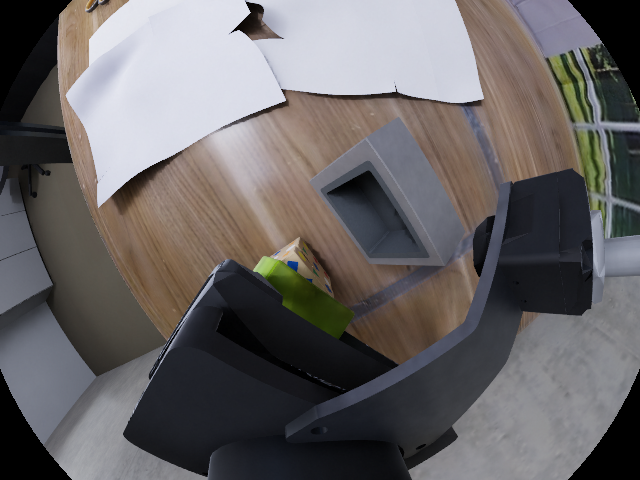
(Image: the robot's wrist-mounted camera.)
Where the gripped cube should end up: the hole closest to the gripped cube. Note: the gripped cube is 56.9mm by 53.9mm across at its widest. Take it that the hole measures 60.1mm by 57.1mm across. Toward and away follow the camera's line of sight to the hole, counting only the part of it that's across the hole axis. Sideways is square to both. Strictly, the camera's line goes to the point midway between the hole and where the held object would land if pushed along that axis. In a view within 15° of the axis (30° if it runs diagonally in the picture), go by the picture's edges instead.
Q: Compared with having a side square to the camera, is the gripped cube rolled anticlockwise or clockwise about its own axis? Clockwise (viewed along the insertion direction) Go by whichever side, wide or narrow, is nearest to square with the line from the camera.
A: Clockwise

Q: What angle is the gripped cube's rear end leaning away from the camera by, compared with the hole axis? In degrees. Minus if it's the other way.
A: 7

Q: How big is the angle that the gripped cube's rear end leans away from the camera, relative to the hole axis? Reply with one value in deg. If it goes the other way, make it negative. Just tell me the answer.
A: 7

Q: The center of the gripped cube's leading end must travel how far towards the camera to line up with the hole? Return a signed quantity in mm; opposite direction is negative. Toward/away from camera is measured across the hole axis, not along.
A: 14.9

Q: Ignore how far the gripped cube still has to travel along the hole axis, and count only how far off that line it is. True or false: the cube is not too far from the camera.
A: False

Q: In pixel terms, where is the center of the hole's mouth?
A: (369, 219)

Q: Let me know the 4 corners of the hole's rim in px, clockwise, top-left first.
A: (325, 193), (369, 169), (421, 251), (369, 253)

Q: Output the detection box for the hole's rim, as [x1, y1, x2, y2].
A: [325, 169, 421, 253]

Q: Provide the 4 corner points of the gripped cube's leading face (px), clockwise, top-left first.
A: (263, 254), (279, 258), (356, 313), (322, 296)

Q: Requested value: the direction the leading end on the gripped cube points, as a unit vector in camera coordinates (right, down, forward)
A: [0.55, -0.80, 0.24]

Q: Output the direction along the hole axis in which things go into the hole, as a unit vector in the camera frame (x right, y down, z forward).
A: [0.70, -0.63, 0.35]

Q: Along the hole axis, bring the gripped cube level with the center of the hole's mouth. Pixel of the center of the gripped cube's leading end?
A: (362, 227)

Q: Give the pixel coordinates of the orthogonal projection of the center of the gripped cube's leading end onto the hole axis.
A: (308, 278)

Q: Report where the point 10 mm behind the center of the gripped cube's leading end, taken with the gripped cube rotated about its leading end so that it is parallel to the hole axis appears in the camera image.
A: (294, 292)
